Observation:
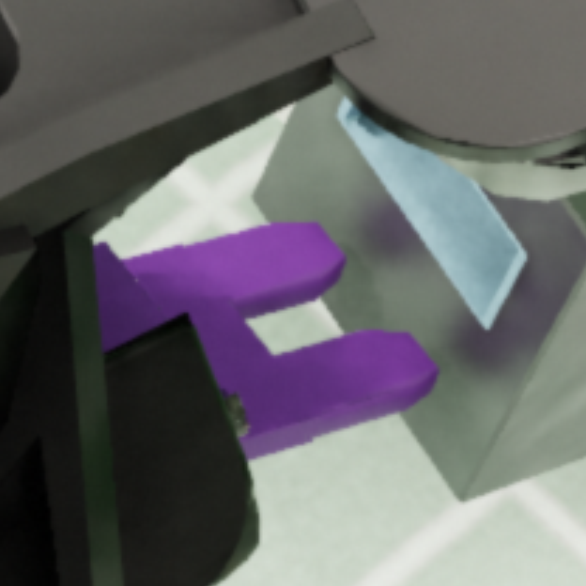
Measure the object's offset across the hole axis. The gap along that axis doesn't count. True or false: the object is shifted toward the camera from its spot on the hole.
False
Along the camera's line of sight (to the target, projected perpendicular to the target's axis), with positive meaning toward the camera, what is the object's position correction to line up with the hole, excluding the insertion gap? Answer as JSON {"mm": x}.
{"mm": 13.5}
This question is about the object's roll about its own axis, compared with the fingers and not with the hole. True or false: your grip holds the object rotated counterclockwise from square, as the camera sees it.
True
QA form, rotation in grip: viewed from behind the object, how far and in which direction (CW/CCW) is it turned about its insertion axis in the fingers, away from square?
21° CCW
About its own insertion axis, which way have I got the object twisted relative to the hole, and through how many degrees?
Counterclockwise, through 8 degrees.
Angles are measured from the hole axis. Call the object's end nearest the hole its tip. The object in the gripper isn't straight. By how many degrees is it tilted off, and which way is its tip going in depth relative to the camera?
3°, tip away from the camera
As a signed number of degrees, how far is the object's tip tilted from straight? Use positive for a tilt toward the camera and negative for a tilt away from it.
-3°
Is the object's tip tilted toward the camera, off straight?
No.
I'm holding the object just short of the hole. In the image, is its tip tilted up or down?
Down
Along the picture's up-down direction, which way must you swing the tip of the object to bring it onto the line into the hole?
Upward
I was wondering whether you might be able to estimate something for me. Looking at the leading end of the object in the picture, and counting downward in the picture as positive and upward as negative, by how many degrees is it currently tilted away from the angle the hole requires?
+2°
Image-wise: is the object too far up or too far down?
Too far down
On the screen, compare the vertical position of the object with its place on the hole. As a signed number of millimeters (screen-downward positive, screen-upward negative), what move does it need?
-9.8 mm
